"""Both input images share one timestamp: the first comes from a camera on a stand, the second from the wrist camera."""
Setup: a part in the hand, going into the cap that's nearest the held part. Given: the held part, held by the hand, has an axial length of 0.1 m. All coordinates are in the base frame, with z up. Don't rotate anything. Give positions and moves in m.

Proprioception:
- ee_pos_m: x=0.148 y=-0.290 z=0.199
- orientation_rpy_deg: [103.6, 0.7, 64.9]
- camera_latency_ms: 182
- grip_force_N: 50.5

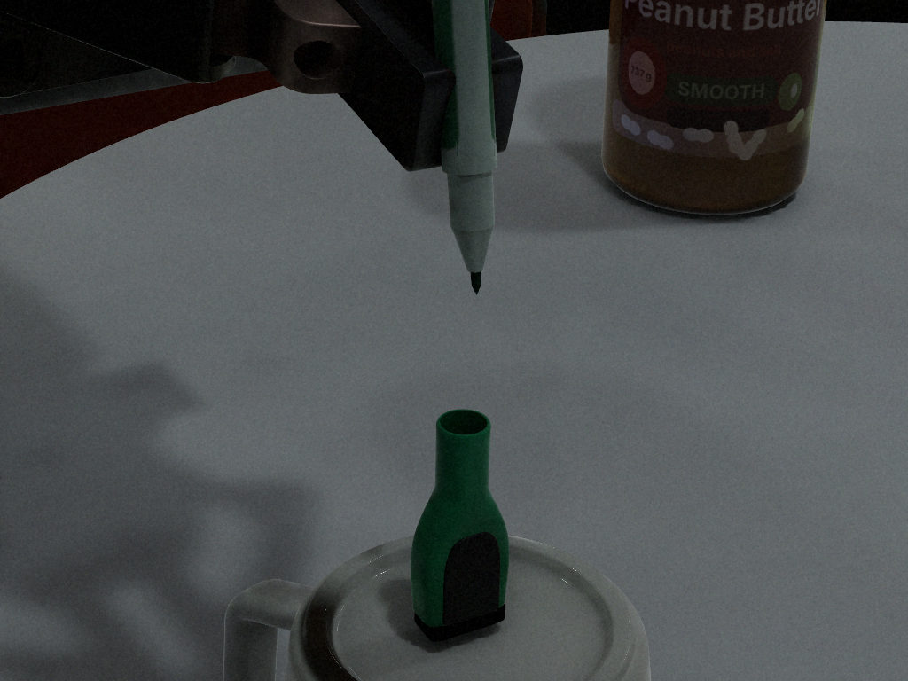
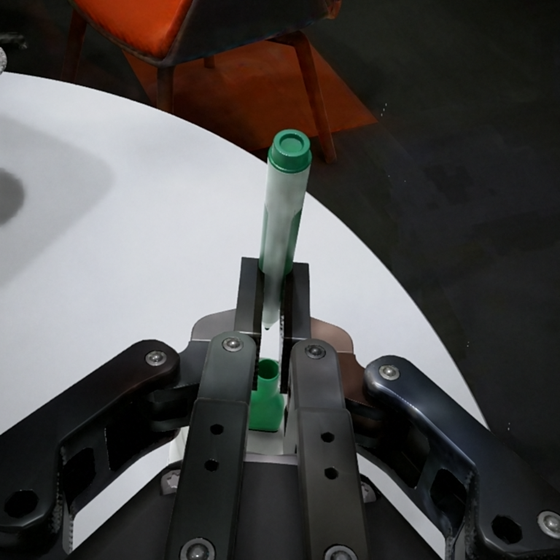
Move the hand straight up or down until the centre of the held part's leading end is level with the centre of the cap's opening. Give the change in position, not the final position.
x=0.000 y=0.000 z=-0.027

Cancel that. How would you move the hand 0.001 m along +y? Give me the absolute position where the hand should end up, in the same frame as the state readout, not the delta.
x=0.148 y=-0.289 z=0.199
